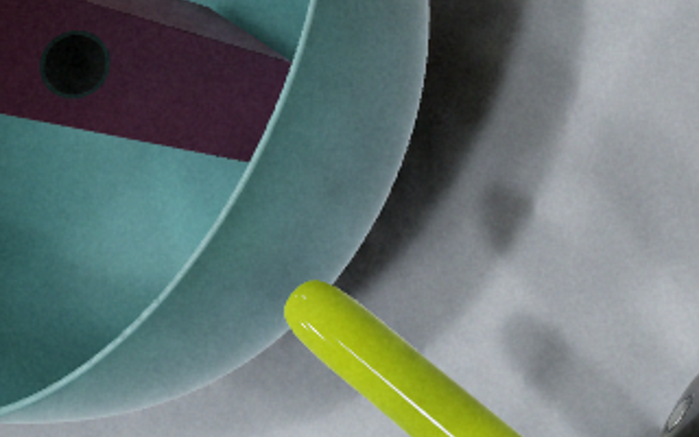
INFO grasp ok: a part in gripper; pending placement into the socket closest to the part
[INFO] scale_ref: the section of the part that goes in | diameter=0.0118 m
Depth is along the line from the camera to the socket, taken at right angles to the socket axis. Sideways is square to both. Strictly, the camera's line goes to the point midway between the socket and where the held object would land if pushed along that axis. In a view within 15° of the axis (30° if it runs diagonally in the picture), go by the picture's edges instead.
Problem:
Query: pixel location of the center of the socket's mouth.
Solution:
(75, 65)
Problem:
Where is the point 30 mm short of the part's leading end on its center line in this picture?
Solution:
(425, 401)
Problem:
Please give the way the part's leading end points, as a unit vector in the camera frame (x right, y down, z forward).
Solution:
[-0.76, -0.58, 0.30]
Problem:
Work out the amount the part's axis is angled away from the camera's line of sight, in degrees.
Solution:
62°
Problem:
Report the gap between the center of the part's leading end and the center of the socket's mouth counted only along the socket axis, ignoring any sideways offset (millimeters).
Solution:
84.7 mm
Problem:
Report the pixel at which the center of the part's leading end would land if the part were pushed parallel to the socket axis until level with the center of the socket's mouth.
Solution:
(80, 107)
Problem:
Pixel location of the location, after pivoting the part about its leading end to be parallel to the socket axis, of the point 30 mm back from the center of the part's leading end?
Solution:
(405, 389)
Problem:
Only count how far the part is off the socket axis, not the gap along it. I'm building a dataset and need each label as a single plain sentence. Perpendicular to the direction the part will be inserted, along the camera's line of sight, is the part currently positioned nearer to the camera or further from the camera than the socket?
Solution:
It is positioned further from the camera.
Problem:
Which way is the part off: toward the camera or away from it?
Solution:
Away from the camera, 7.4 mm.
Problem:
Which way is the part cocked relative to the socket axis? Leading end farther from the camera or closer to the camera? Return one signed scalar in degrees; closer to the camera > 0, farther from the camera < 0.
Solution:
+15
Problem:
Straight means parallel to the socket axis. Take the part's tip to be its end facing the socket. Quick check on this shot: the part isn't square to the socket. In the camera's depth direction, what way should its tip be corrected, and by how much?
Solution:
Away from the camera, 15°
